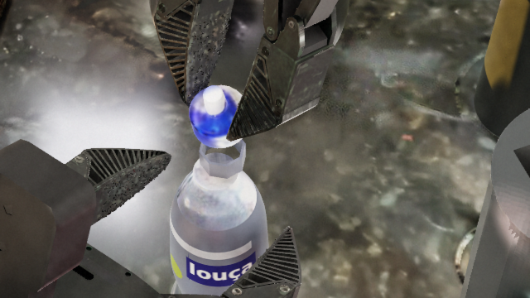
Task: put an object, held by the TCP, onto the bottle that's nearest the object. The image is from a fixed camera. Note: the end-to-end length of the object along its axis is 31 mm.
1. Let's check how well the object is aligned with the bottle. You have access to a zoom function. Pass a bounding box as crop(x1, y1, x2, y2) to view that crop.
crop(160, 60, 290, 190)
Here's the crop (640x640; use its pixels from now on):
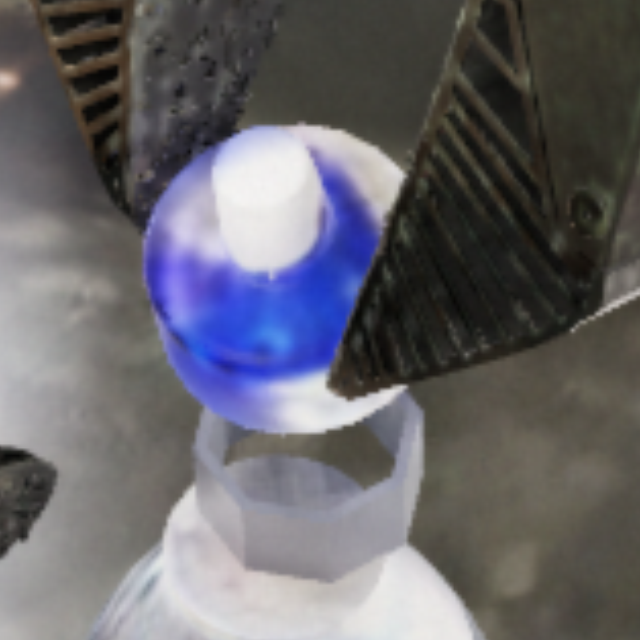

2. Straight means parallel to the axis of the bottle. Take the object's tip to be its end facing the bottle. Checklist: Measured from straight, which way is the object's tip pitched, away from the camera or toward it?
The tip is pitched 6° away from the camera.

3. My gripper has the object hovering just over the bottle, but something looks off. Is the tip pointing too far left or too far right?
Too far right.

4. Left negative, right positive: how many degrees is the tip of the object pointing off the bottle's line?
7°

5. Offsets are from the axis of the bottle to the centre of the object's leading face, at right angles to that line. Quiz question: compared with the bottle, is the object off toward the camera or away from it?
Away from it

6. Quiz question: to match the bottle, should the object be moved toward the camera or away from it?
Toward it

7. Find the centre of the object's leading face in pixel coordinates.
(302, 312)

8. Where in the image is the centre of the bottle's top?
(307, 429)

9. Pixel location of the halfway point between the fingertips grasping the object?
(275, 312)

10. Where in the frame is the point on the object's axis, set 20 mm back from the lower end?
(276, 218)

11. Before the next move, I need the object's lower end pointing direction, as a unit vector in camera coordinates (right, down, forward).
[0.11, 0.47, 0.88]

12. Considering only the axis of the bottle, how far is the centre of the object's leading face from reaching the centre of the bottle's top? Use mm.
14.8 mm

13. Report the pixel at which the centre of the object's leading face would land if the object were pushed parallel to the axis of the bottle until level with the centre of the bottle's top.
(305, 391)
